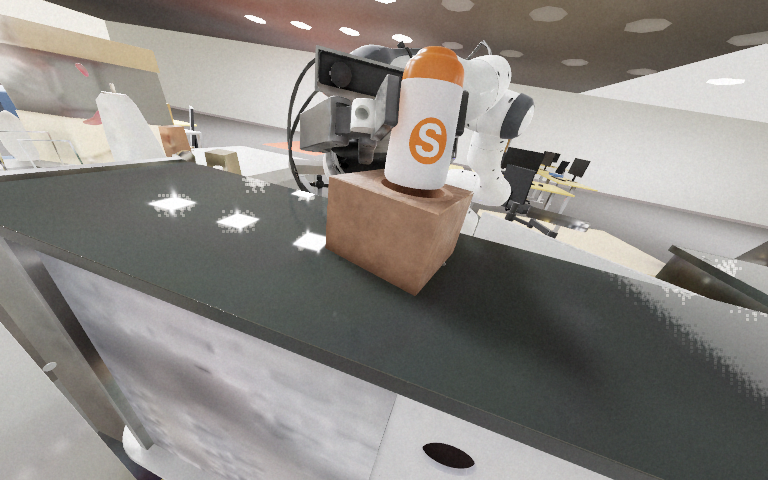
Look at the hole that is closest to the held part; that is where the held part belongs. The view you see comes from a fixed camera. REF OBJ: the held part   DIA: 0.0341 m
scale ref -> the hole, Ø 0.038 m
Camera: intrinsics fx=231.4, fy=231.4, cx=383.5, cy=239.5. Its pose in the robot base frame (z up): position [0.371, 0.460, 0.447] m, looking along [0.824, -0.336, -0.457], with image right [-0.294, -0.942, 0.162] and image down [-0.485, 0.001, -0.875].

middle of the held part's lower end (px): [413, 183]
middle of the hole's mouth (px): [413, 187]
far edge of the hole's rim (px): [414, 180]
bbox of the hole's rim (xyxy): [381, 178, 445, 198]
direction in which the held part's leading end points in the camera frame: [-0.13, 0.90, 0.42]
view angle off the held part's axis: 80 degrees
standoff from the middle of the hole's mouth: 0.0033 m
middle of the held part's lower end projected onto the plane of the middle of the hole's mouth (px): [412, 189]
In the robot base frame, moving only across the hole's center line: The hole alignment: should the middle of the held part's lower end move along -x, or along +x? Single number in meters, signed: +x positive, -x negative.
0.0045
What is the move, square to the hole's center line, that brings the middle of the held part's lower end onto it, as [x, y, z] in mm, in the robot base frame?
[4.5, -2.5, 0.0]
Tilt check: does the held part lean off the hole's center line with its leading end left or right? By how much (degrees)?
right, 2 degrees
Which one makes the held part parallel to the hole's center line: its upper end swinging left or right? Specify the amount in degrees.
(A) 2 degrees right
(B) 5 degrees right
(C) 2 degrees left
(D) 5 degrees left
A
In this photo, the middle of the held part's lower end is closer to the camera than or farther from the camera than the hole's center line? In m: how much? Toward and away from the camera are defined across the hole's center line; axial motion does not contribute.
Hard to tell from this view: somewhere between 0.0070 m closer and 0.0040 m farther. A closer look or another angle would help.
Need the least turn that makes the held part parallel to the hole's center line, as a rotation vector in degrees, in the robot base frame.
[1, -3, 0]
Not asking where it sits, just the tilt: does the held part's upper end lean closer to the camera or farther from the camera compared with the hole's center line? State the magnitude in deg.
farther, 2 degrees
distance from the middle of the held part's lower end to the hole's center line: 0.0051 m
